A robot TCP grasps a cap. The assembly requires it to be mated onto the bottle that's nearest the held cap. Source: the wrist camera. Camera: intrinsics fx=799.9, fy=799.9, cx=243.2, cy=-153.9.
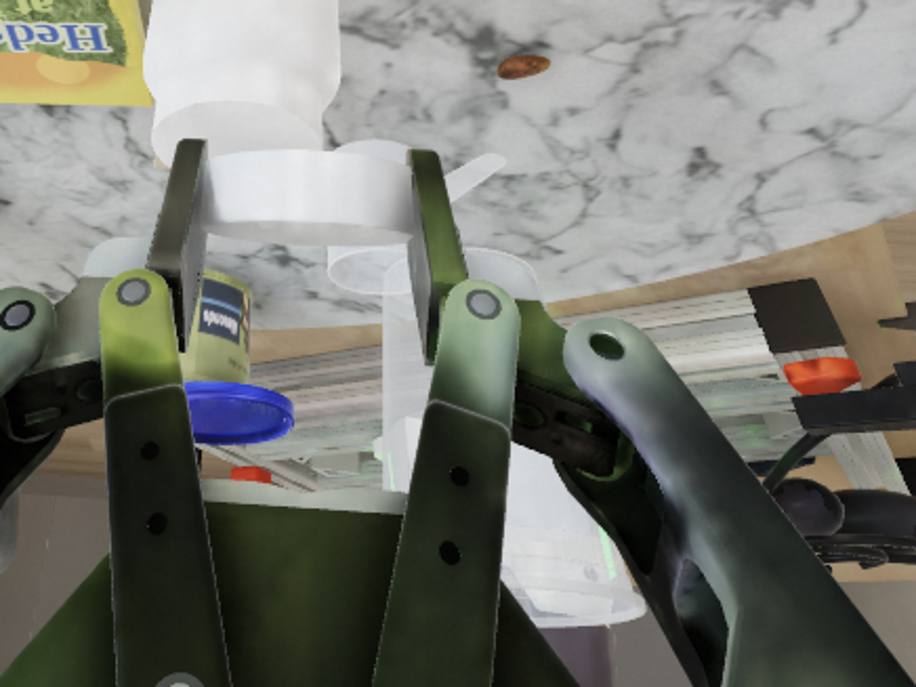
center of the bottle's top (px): (236, 147)
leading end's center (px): (308, 170)
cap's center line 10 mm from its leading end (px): (307, 220)
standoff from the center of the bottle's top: 9.5 mm
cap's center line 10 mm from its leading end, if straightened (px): (308, 215)
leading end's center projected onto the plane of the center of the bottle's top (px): (307, 131)

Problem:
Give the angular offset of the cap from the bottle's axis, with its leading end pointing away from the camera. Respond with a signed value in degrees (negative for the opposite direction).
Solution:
-18

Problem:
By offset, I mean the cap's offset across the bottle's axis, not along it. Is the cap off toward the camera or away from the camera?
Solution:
toward the camera

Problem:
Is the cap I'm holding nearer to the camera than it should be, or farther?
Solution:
It's nearer than it should be.
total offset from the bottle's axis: 18.7 mm
